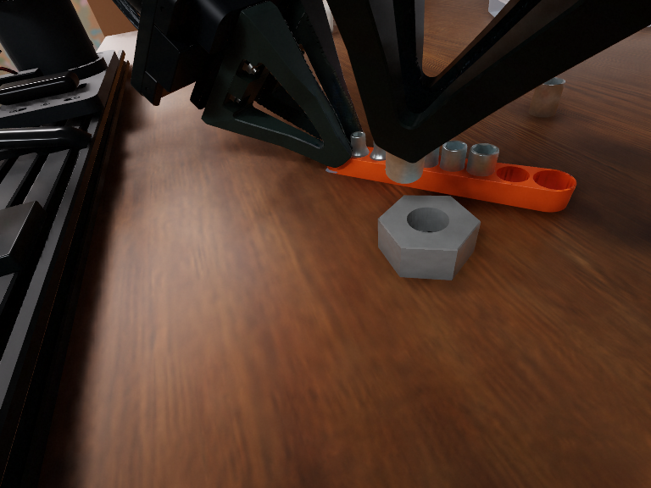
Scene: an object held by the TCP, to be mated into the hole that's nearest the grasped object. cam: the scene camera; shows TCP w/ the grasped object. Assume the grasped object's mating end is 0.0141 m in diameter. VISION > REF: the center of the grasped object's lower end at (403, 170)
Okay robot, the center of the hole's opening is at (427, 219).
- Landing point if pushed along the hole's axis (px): (402, 211)
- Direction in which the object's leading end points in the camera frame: [0.10, 0.52, 0.85]
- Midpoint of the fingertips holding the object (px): (404, 135)
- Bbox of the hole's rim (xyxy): [406, 207, 449, 232]
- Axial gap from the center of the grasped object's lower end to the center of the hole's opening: 19.1 mm
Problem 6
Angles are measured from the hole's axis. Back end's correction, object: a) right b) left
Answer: b
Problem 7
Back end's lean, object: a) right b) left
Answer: a
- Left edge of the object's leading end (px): (385, 169)
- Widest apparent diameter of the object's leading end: 38 px
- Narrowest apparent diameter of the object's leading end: 27 px
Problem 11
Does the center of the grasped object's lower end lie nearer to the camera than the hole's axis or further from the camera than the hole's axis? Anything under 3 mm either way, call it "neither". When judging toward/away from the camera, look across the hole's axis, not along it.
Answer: Further
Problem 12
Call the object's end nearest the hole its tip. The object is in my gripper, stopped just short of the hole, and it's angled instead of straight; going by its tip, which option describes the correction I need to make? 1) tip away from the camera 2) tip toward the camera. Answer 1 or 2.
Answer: 2
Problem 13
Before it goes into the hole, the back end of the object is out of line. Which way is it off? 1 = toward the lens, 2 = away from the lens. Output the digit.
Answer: 1
